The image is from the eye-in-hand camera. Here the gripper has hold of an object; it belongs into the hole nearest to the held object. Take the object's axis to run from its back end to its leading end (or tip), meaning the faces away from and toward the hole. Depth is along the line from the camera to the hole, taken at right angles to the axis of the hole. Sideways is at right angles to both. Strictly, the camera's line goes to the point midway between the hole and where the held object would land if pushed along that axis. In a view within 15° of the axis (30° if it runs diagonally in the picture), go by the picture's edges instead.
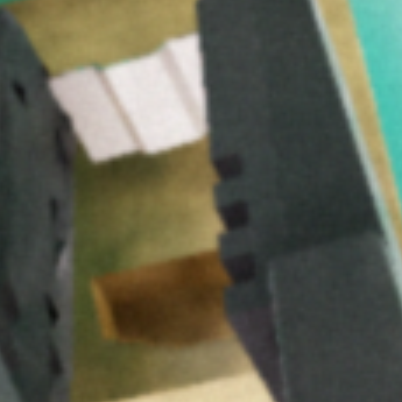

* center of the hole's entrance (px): (215, 293)
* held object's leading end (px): (181, 131)
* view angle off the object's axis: 49 degrees
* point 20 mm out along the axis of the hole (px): (155, 184)
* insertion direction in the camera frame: [0.25, 0.56, 0.79]
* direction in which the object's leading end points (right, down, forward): [0.34, 0.70, 0.63]
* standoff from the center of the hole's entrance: 12 mm
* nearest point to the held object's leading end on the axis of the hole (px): (180, 229)
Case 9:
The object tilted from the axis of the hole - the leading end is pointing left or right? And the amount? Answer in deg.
right, 1 degree
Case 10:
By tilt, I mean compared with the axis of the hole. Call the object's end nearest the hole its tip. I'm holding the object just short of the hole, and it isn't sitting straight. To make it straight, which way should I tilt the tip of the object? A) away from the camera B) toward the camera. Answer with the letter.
A
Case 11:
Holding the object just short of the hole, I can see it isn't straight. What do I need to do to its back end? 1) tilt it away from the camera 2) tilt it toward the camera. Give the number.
2
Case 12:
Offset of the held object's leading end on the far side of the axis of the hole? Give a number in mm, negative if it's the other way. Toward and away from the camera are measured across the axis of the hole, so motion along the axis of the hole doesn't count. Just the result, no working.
9
